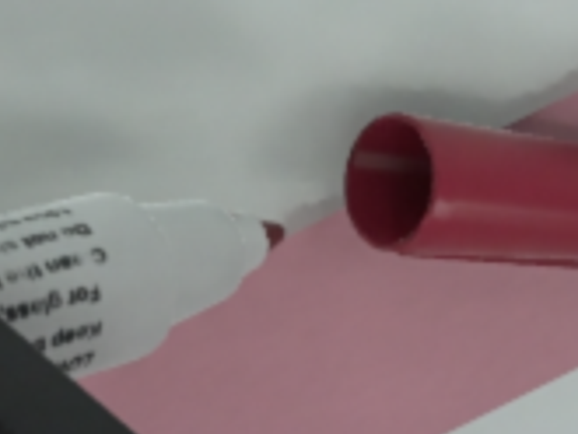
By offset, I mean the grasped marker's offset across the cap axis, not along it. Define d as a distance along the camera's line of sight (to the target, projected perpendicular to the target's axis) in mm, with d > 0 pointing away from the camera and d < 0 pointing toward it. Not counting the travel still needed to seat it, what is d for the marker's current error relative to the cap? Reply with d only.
1.1
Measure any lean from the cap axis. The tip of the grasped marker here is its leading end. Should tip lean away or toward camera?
toward
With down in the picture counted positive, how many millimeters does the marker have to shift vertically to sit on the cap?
-6.3 mm
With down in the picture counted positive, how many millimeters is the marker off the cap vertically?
6.3 mm
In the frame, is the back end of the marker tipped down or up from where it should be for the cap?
down
